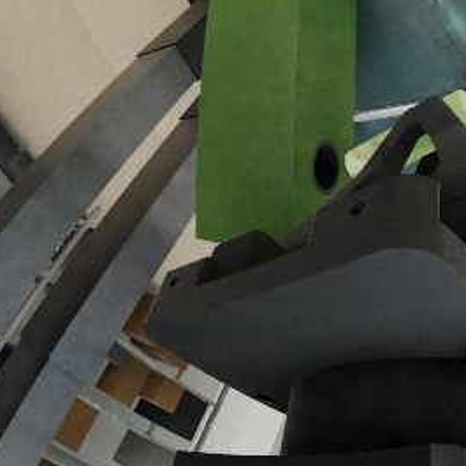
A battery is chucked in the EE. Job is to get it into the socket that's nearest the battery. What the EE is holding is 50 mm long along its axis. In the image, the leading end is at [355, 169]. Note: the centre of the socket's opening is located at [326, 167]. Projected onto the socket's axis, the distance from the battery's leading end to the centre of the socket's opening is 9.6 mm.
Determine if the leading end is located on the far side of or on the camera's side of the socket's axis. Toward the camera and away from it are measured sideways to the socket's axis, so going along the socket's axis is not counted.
far side

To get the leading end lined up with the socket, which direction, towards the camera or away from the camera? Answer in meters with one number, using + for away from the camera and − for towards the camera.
-0.0045

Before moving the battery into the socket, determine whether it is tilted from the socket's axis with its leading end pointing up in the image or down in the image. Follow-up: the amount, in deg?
24.6 degrees down

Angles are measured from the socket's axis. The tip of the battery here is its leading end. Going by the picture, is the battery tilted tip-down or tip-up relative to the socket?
tip-down
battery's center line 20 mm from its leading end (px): [399, 146]
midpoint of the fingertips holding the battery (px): [435, 120]
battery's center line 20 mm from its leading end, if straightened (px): [406, 170]
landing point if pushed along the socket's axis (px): [332, 169]
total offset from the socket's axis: 0.0046 m
